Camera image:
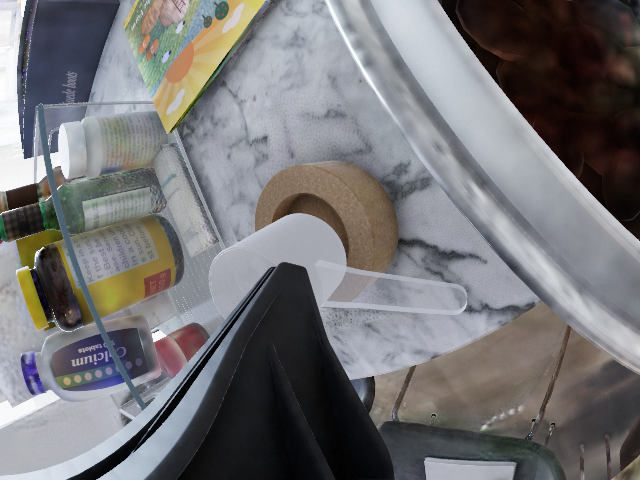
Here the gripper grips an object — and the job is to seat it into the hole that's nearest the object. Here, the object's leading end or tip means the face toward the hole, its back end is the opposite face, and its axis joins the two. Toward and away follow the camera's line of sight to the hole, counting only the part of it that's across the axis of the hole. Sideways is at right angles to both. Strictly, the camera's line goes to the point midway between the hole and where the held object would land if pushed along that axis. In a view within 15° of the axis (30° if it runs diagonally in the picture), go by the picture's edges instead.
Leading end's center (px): (307, 253)
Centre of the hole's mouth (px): (306, 240)
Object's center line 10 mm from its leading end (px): (297, 261)
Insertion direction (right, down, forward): [0.56, -0.27, 0.78]
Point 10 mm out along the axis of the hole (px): (294, 245)
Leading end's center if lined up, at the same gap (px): (300, 243)
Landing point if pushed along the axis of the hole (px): (313, 250)
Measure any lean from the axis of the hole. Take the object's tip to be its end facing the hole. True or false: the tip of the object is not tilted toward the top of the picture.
False
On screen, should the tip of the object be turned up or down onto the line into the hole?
down
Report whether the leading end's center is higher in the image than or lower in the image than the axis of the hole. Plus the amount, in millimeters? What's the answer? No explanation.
6.5 mm lower
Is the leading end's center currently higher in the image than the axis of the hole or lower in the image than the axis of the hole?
Lower
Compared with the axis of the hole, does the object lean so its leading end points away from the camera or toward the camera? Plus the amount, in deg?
6° away
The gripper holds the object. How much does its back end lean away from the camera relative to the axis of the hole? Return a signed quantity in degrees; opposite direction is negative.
-6
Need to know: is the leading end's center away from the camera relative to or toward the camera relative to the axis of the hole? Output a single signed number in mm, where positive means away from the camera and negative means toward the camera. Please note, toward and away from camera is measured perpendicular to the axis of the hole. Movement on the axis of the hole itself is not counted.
-1.1
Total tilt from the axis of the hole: 9°
